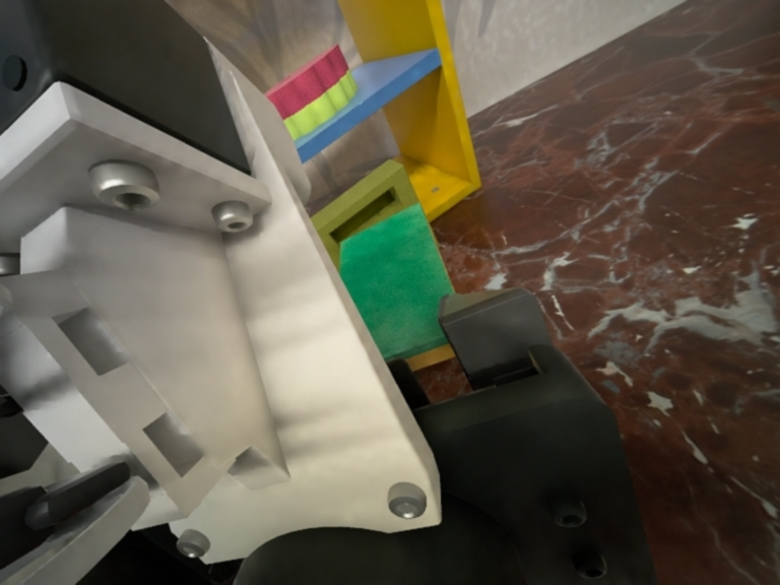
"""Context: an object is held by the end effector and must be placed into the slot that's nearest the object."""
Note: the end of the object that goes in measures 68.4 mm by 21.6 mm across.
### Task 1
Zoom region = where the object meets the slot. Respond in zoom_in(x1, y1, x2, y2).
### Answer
zoom_in(260, 50, 610, 400)
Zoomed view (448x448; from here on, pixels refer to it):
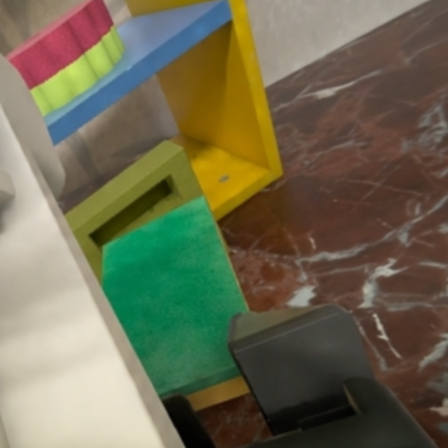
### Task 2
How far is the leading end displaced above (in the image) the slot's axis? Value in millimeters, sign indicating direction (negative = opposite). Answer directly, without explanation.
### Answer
0.7
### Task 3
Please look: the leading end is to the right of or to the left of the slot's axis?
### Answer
right
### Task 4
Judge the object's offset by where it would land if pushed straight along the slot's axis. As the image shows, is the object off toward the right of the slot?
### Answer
Yes
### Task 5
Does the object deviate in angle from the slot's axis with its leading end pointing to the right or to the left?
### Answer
right
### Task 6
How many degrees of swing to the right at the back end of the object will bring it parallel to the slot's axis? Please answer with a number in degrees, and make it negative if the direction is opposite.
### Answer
17.2
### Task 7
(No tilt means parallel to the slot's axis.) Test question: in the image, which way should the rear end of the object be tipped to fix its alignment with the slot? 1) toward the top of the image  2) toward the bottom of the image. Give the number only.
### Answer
1
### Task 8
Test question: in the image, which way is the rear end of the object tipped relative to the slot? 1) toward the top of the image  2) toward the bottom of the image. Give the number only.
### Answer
2
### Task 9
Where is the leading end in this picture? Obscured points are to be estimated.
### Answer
[159, 233]
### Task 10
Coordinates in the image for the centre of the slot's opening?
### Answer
[137, 217]
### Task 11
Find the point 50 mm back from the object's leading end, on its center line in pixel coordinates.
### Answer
[168, 287]
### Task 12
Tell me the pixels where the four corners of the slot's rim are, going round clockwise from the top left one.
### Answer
[87, 235], [170, 173], [183, 200], [106, 258]
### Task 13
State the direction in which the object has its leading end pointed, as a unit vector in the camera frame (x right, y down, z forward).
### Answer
[-0.11, -0.71, 0.70]
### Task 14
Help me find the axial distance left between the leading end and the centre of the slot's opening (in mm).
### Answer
33.1 mm
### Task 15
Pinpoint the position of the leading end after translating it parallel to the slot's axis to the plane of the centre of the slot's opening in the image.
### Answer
[140, 215]
